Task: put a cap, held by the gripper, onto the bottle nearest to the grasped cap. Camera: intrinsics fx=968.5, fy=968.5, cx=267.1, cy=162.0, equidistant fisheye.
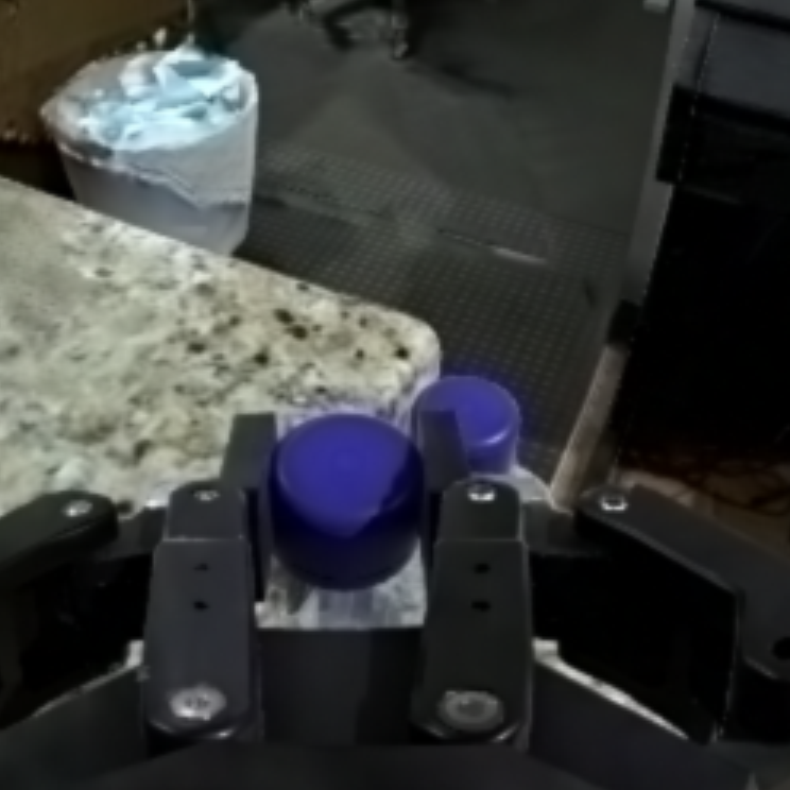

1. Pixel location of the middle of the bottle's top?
(348, 624)

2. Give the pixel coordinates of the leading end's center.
(343, 530)

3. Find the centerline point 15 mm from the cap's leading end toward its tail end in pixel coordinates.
(345, 481)

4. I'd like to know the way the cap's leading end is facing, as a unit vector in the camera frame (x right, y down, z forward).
[0.02, 0.86, 0.52]

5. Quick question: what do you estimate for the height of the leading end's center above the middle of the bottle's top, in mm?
30.8

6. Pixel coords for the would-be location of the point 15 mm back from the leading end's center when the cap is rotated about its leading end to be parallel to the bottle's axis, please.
(345, 481)

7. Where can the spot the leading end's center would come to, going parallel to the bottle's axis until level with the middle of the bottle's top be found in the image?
(339, 613)

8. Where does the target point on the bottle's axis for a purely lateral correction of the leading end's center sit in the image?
(354, 542)

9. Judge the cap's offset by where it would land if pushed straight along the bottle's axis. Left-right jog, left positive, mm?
-2.2 mm

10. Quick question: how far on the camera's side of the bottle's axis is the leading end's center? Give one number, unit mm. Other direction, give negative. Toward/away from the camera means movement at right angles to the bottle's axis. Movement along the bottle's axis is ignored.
-2.7

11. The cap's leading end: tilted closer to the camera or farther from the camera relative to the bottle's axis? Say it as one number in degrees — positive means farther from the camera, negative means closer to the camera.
0
